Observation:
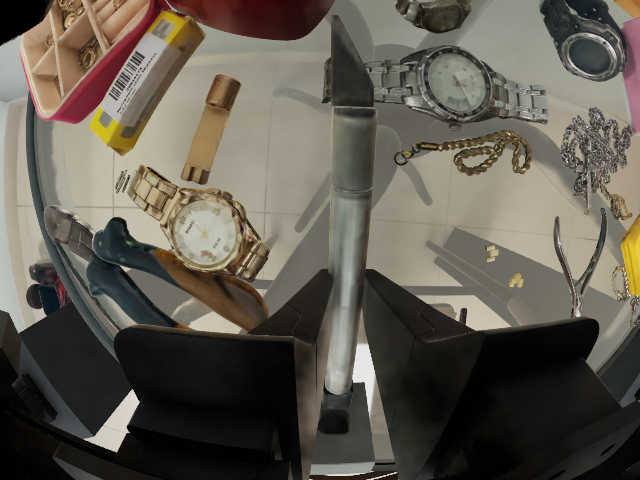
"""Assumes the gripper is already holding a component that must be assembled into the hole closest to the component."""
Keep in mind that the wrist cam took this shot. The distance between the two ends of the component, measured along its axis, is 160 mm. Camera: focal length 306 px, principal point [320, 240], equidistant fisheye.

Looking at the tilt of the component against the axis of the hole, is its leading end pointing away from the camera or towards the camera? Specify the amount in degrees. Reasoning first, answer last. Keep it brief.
If it were straight, the component would be seen about 31° from end-on
It's seen about 33° from end-on
Its tail end leans 33 - 31 = 2° away from the camera, so its leading end points towards the camera
So: towards, 2°
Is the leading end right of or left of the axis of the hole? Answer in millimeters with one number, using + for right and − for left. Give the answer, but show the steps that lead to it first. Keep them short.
Leading end at [336, 399], hole at [333, 421]
Gap along the axis ≈ 21.0 mm
Pushed straight in, it lands at [334, 418]
Its miss has a component of 0.1 px right
Scale that way ≈ 1.79 px/mm
Offset = 0.1 / 1.79 = 0.1 mm
So: 0.1
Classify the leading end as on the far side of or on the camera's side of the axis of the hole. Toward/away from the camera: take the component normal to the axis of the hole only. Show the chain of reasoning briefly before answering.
Leading end at [336, 399], hole at [333, 421]
Gap along the axis ≈ 21.0 mm
Pushed straight in, it lands at [334, 418]
Its miss has a component of 3.4 px away from the camera
Scale that way ≈ 1.5 px/mm
Offset = 3.4 / 1.5 = 2.3 mm
So: far side
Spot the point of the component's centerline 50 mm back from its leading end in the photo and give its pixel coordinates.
[342, 332]
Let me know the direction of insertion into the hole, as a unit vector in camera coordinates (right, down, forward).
[-0.02, 0.87, 0.48]
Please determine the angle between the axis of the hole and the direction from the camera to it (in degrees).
27°
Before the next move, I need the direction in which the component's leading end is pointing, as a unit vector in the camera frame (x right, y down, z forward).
[-0.01, 0.89, 0.46]
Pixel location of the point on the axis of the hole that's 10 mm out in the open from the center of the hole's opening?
[334, 413]
